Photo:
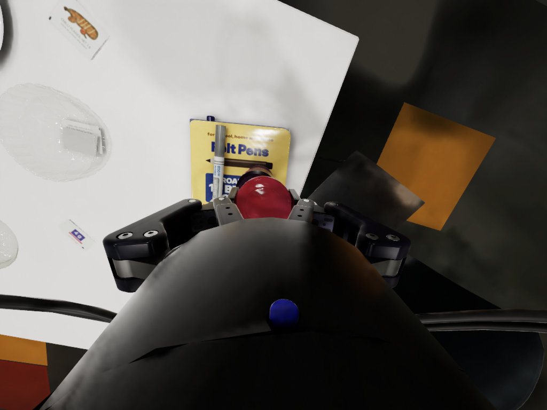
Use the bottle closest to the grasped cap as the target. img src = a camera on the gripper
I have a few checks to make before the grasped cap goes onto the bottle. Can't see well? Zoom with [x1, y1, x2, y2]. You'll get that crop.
[220, 170, 320, 270]
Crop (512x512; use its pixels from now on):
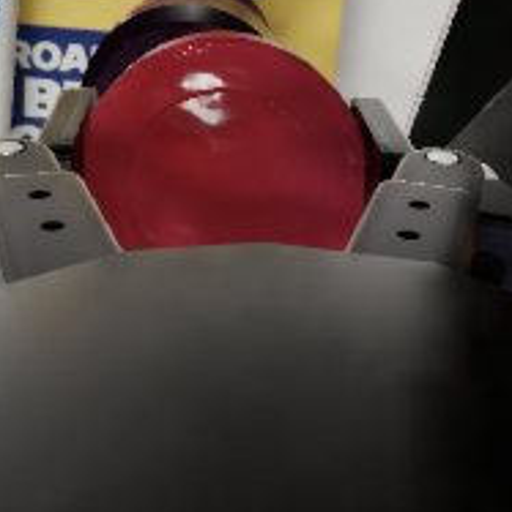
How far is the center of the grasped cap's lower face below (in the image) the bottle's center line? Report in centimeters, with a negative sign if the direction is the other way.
0.06
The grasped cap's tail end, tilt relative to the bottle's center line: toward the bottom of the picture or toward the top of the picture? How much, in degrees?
5 degrees up
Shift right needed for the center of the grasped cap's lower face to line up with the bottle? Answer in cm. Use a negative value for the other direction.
-0.88
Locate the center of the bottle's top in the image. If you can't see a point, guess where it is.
(184, 122)
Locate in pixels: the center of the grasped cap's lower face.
(222, 164)
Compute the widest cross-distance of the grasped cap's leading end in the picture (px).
265
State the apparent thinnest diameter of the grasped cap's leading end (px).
257
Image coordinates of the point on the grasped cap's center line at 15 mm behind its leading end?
(223, 179)
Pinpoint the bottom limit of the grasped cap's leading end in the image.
(224, 290)
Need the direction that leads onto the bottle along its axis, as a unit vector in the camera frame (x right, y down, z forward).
[-0.04, -0.28, 0.96]
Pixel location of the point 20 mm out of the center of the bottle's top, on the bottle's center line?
(179, 145)
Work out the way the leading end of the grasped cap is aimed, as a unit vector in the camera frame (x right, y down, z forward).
[-0.06, -0.20, 0.98]
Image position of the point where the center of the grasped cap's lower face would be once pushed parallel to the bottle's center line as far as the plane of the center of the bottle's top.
(224, 125)
